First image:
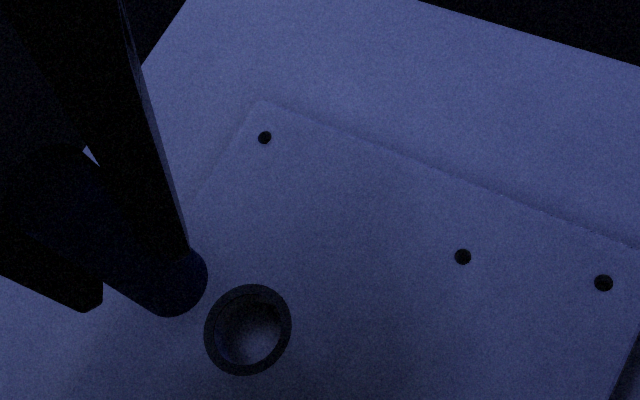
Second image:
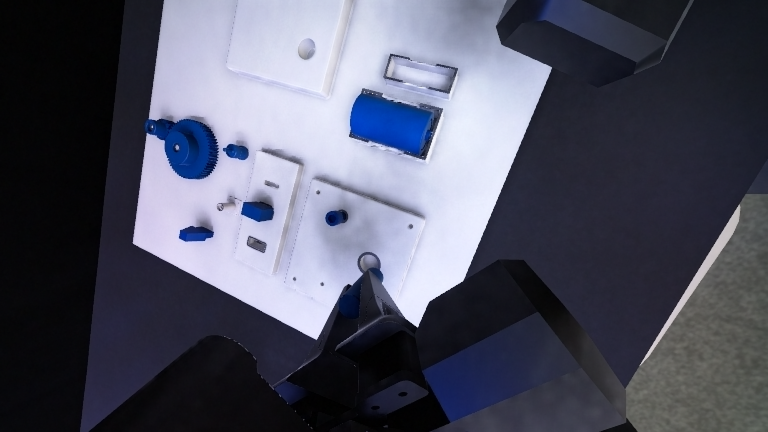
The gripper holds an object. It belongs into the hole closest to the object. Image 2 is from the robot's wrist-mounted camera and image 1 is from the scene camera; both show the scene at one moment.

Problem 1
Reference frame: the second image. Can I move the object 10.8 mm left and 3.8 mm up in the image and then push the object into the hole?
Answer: Yes. It's already straight, so go ahead.
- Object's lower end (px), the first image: (174, 282)
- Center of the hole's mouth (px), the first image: (246, 328)
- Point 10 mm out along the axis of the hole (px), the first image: (231, 317)
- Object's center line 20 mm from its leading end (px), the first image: (130, 249)
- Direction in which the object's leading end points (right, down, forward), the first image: [0.26, 0.42, 0.87]
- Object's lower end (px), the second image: (374, 276)
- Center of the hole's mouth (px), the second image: (368, 263)
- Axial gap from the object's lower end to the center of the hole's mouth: 19.8 mm
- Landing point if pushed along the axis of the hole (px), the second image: (380, 269)
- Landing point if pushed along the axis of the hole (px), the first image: (210, 307)
